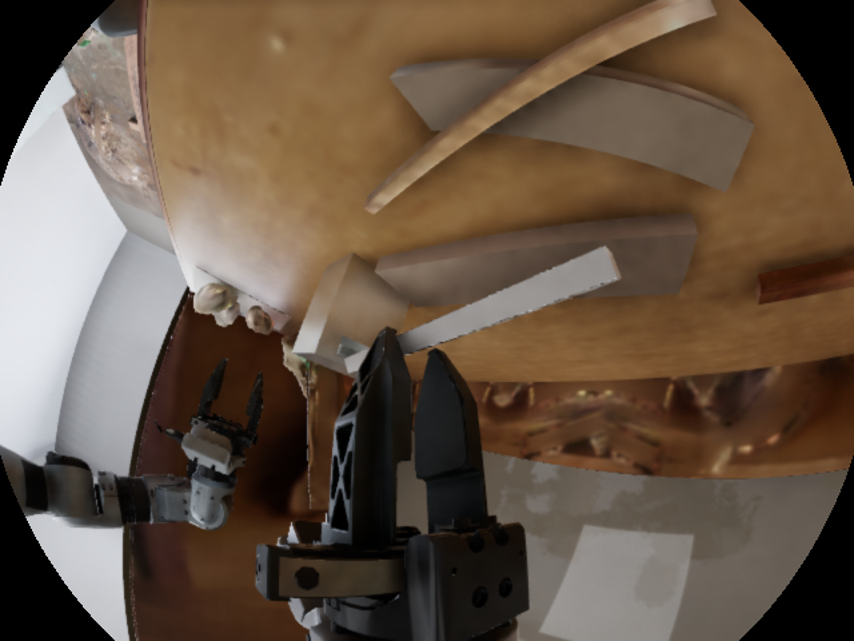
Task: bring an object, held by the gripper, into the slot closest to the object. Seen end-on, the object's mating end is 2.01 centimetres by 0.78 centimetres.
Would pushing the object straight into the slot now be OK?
Not yet. Swing the object's tail end 11 degrees down in the image and 3 degrees away from the camera, pivoting on its leading end. Roll it 33 degrees clockwise, as seen from its tail end. Move the object 5 mm up in the image and 2 mm towards the camera. Then slide it straight in.

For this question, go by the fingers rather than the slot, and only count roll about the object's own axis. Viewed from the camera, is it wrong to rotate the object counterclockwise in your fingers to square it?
Yes

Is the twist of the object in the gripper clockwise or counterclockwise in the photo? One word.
counterclockwise
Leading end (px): (361,361)
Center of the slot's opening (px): (357,352)
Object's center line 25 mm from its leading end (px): (387,352)
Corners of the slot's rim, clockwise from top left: (342,334), (376,350), (370,368), (336,353)
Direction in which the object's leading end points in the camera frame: [-0.63, 0.28, 0.72]
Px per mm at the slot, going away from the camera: 1.6
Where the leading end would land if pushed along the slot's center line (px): (360,361)
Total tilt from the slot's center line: 12 degrees
